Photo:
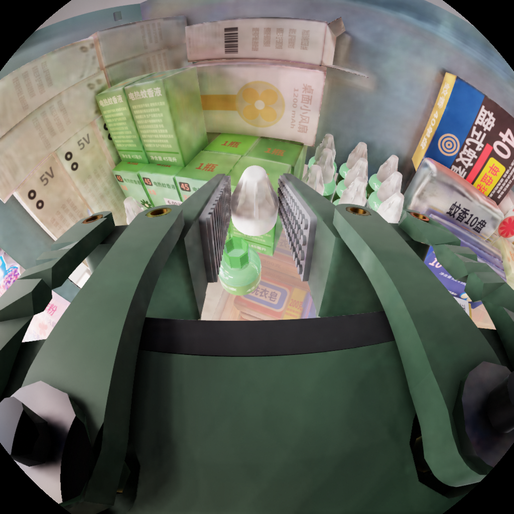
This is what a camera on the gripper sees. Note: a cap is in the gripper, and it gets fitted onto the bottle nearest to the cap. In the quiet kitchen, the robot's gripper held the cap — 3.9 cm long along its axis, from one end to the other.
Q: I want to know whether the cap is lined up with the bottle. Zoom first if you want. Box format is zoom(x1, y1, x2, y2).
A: zoom(150, 120, 350, 320)
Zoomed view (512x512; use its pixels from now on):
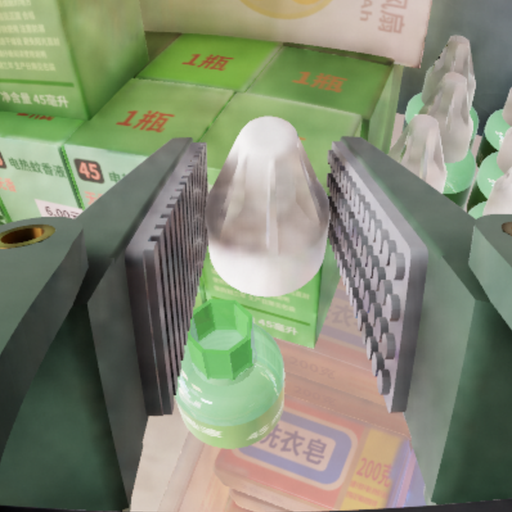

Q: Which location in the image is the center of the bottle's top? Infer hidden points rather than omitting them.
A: (219, 325)

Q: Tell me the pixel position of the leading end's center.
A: (267, 244)

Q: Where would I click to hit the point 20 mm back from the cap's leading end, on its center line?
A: (267, 195)

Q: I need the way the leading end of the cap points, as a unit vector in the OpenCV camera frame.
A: [-0.02, 0.32, 0.95]

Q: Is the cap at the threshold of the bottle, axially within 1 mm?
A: No

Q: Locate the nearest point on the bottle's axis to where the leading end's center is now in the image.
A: (202, 221)

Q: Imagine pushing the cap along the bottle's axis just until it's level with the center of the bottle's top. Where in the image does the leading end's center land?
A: (270, 347)

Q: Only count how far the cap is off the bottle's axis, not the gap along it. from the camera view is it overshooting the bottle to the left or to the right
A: to the right

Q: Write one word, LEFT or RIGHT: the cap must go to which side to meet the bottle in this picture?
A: LEFT

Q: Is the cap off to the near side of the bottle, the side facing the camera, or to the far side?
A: near

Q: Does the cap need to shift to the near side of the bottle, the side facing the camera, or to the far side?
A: far

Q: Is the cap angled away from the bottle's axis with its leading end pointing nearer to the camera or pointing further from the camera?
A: Further

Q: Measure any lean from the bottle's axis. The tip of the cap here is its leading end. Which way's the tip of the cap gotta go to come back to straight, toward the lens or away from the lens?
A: Toward

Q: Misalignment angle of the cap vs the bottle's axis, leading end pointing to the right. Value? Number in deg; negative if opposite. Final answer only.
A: 0
